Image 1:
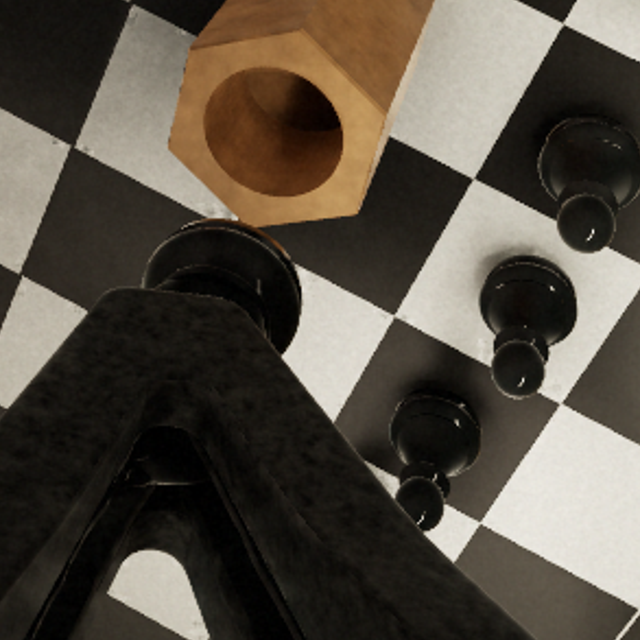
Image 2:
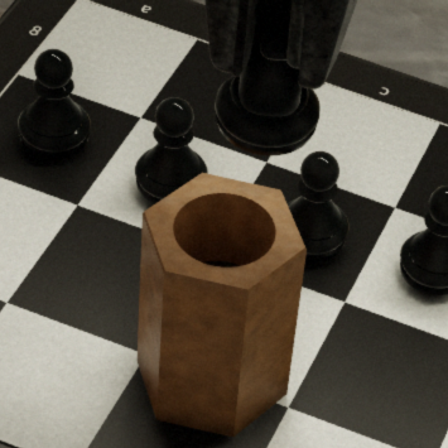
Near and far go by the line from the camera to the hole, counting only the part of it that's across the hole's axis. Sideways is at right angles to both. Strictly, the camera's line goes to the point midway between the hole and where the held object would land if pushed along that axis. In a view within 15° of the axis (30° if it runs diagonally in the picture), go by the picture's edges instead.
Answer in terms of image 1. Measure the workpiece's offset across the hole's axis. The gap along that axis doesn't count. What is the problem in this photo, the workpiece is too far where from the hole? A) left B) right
B
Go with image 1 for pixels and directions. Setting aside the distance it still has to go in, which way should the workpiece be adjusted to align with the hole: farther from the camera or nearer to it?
Nearer
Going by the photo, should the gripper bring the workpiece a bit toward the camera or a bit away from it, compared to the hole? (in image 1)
A bit toward the camera, 4.4 mm.
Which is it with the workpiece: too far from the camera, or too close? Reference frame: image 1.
Too far from the camera, 4.4 mm.
